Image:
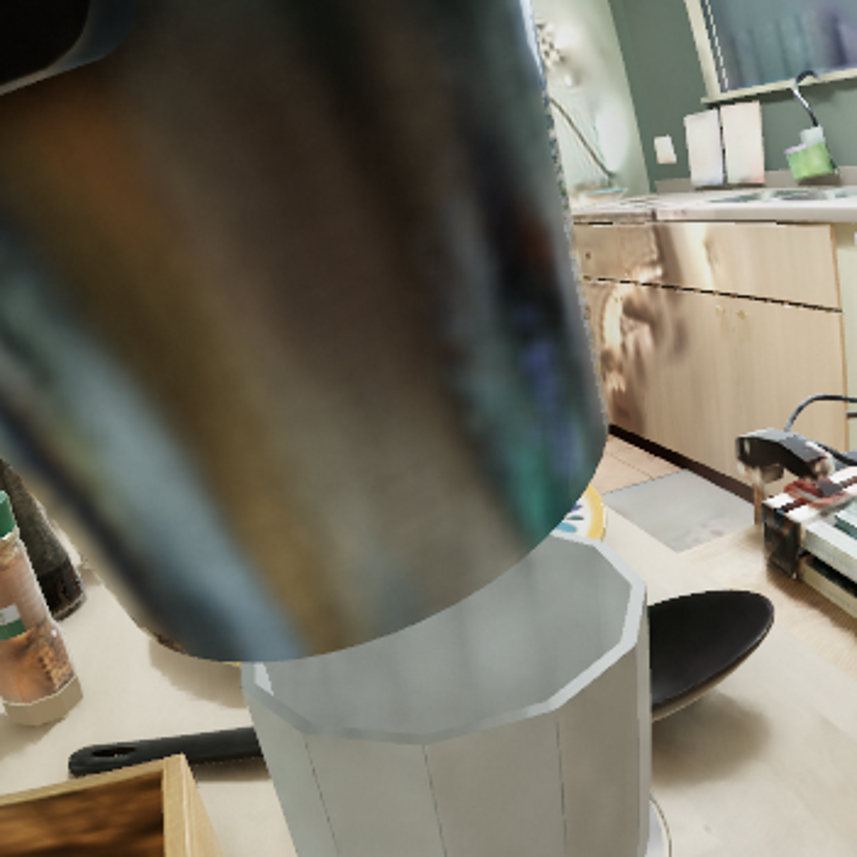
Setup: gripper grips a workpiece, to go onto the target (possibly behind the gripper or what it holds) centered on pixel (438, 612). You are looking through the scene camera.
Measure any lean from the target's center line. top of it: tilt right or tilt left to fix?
right

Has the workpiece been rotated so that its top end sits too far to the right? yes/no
no

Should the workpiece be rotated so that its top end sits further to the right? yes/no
yes

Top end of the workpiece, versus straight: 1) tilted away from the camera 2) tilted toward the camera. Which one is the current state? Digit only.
2

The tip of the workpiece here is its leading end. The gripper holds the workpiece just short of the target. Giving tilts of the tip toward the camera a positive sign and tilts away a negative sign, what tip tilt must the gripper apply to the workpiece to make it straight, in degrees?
+10.9°

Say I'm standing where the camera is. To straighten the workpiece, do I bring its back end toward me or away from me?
Away

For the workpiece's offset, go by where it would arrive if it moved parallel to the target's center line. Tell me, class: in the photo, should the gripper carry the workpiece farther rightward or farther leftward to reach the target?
It should carry it farther rightward.

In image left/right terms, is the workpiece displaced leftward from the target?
Yes

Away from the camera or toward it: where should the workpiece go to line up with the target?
Away from it

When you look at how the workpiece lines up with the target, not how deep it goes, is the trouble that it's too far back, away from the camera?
No

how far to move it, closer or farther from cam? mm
farther, 1.5 mm
